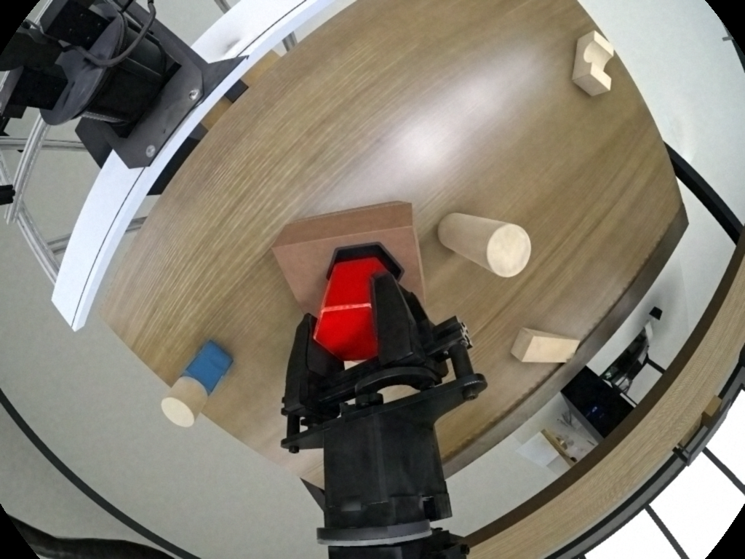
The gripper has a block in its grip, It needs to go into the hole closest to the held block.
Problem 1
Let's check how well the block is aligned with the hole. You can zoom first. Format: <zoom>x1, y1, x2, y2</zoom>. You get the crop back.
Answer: <zoom>290, 220, 450, 380</zoom>
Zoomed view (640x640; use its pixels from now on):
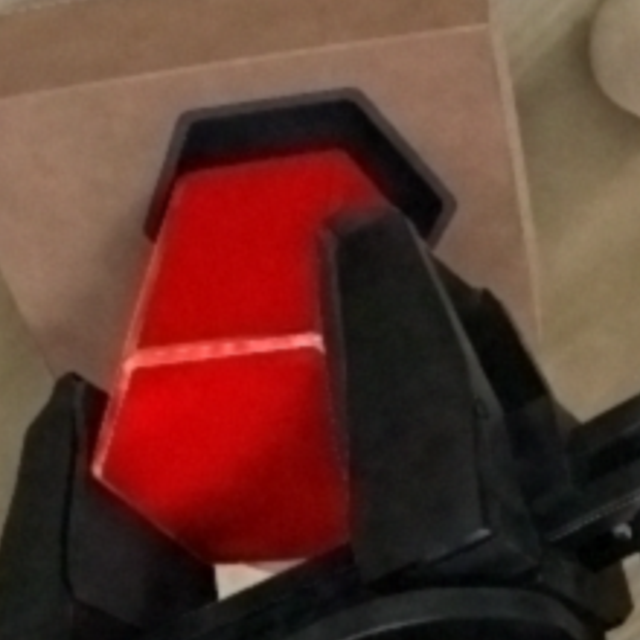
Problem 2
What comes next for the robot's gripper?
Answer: Swing the block's back end 5 deg away from the camera, pivoting on its leading end. Shift the block 2 mm toward the camera. Then push it straight in.
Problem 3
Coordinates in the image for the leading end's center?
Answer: [286, 267]
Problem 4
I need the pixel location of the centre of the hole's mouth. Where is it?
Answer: [296, 217]
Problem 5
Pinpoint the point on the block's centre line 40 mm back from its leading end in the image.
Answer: [255, 466]
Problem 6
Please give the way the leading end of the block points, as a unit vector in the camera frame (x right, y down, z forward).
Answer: [0.07, -0.57, 0.82]
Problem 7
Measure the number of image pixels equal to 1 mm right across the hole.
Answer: 6.7
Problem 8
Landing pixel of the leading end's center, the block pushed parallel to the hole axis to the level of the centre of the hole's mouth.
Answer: [293, 229]
